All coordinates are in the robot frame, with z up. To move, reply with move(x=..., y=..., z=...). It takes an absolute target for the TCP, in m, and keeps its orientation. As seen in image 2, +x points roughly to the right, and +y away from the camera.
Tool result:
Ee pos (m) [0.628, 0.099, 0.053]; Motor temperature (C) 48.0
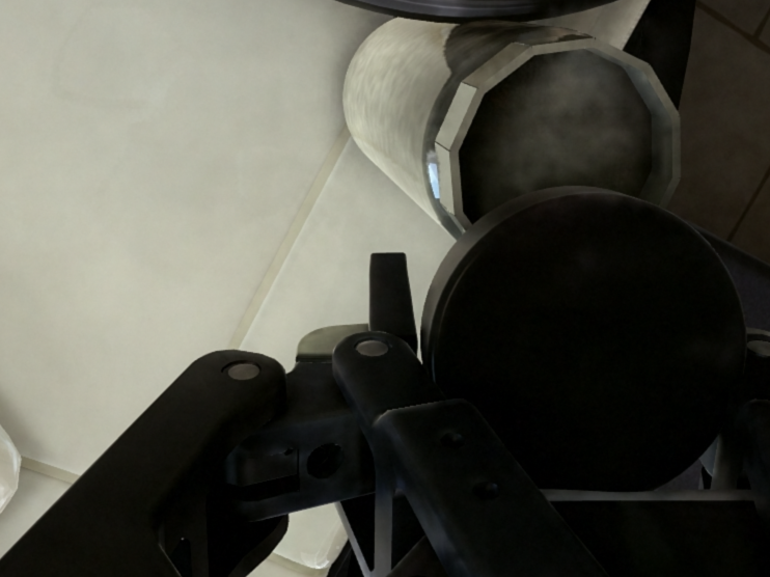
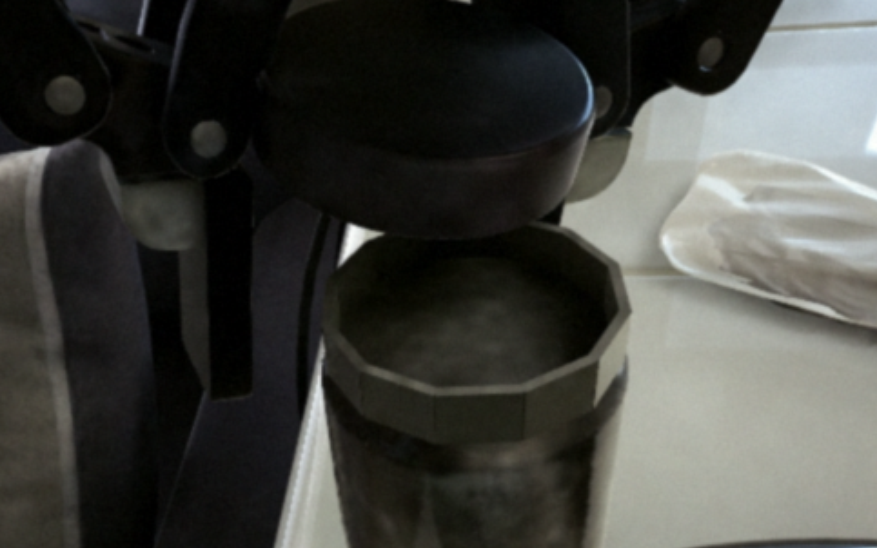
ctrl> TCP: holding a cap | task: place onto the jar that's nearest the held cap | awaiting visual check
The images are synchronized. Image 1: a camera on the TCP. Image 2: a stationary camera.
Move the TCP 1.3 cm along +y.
move(x=0.628, y=0.112, z=0.053)
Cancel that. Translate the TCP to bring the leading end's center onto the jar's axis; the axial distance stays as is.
move(x=0.635, y=0.076, z=0.053)
